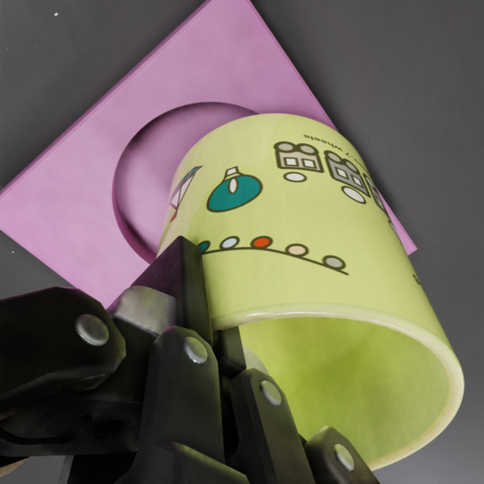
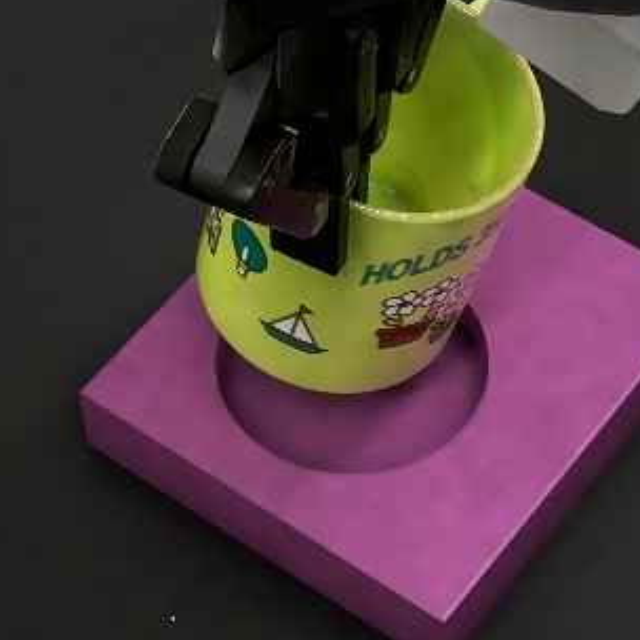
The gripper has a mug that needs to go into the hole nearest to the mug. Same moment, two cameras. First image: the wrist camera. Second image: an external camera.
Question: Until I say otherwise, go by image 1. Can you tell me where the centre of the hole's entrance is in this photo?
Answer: (212, 201)

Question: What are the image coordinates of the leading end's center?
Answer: (269, 205)

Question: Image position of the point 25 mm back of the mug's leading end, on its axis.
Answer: (273, 243)

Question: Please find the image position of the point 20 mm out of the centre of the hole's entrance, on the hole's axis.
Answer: (215, 221)

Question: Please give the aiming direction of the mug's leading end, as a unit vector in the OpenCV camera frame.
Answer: [-0.02, -0.64, 0.77]

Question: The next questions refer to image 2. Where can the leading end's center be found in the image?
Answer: (327, 281)

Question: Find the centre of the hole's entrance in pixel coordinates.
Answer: (351, 358)

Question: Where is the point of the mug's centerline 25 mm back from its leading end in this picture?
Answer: (344, 236)

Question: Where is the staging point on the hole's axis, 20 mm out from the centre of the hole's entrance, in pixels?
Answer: (351, 320)

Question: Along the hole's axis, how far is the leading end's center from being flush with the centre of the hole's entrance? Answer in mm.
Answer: 10 mm

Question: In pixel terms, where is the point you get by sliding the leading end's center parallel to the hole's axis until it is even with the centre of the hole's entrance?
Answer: (327, 300)

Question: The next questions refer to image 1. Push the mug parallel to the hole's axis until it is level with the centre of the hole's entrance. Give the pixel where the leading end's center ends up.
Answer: (265, 195)

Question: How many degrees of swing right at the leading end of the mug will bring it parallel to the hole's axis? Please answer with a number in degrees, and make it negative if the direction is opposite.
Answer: -9

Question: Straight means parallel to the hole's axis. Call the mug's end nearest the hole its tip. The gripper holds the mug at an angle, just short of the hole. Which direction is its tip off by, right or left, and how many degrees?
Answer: Right, 9 degrees

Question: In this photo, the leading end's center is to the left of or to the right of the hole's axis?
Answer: right

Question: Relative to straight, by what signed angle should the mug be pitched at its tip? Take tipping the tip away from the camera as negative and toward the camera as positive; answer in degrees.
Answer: -9°

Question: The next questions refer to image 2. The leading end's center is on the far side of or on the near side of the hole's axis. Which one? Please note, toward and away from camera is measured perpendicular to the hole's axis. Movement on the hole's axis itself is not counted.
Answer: far side

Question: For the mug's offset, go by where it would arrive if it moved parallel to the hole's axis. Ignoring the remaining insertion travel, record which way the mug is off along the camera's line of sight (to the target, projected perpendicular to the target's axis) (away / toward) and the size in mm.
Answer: Away, 23 mm

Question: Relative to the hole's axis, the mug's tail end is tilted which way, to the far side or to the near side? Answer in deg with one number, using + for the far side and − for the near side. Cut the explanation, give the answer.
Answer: -4

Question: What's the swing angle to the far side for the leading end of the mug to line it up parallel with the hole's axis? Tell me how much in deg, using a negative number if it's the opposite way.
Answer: -4
